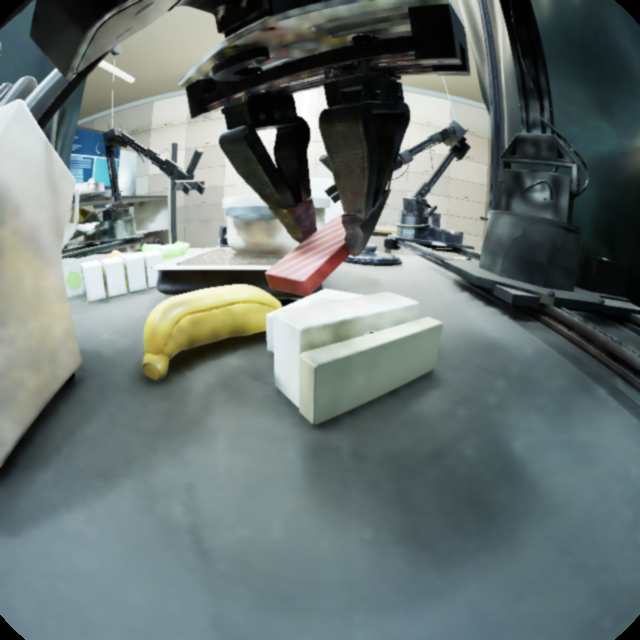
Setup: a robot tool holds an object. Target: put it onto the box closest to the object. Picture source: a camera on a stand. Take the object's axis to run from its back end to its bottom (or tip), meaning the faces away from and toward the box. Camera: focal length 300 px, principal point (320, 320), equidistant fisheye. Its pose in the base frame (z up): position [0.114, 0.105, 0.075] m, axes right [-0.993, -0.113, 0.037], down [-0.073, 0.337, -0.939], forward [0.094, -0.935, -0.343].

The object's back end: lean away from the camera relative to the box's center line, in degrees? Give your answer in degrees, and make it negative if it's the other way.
-21.2

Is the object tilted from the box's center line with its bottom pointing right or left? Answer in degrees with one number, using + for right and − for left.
+11.6

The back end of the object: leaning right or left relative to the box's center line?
left

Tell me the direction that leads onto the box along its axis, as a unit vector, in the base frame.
[0.00, 0.00, -1.00]

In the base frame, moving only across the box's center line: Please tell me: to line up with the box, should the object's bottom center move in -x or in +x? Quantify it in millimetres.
+x, 0.8 mm

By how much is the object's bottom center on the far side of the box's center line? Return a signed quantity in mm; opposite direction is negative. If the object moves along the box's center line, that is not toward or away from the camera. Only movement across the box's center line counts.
-3.4

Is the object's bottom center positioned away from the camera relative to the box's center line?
no

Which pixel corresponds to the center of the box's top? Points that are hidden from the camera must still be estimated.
(325, 302)

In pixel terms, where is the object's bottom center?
(328, 254)

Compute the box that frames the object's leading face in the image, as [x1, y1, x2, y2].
[268, 225, 375, 298]

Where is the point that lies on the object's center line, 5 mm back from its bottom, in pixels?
(326, 247)

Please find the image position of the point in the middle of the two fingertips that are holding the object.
(332, 250)

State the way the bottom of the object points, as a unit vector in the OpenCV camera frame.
[0.18, 0.75, 0.64]

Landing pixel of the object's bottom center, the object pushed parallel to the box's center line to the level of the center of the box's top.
(325, 304)

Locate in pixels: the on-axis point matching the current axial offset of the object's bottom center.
(327, 254)
